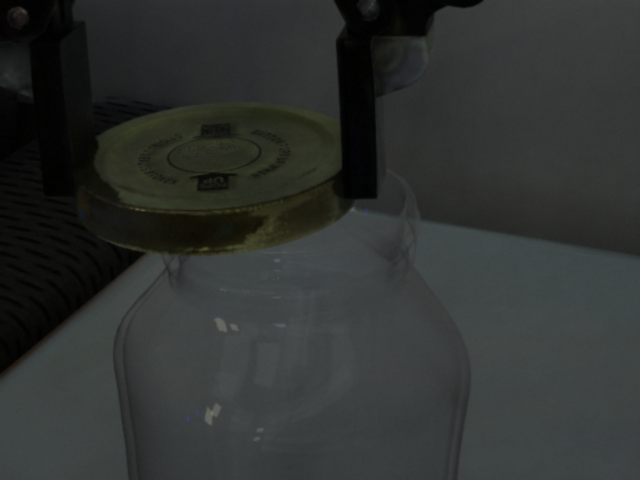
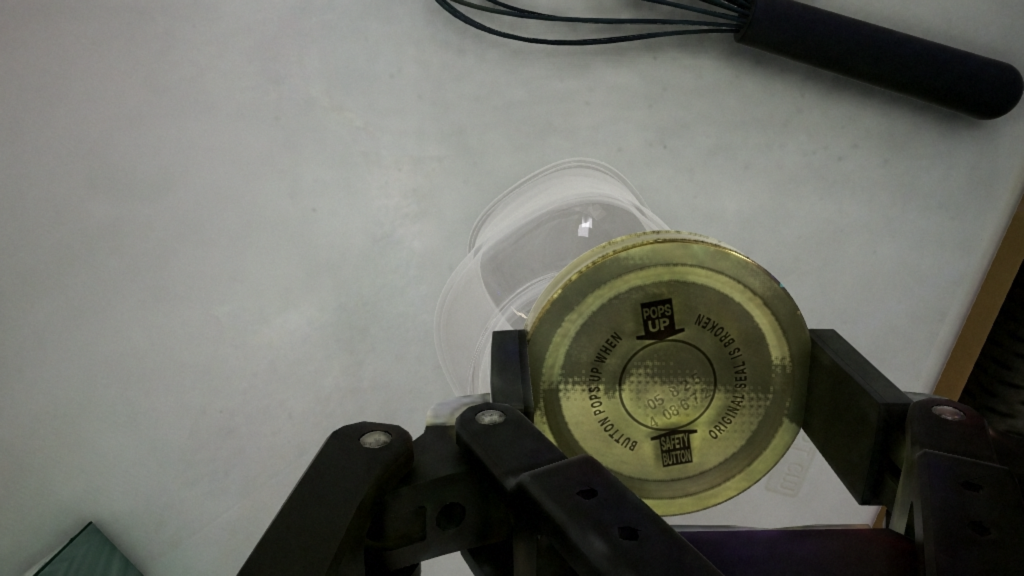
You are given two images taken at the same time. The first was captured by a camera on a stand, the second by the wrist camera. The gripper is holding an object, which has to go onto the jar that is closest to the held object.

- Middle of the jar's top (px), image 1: (287, 195)
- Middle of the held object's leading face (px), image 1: (219, 195)
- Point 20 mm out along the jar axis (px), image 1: (286, 116)
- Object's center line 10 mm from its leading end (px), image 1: (215, 155)
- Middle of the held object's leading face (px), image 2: (656, 368)
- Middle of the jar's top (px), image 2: (592, 401)
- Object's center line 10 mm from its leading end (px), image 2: (666, 385)
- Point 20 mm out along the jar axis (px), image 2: (599, 439)
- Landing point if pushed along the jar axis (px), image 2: (654, 362)
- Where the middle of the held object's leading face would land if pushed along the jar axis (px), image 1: (219, 209)
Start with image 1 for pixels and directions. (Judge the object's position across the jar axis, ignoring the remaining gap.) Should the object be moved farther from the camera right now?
Yes
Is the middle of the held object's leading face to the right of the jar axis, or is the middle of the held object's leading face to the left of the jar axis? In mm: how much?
16 mm left
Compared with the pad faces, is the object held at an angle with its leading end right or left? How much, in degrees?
0 degrees
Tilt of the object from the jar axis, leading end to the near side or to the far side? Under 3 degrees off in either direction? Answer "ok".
ok
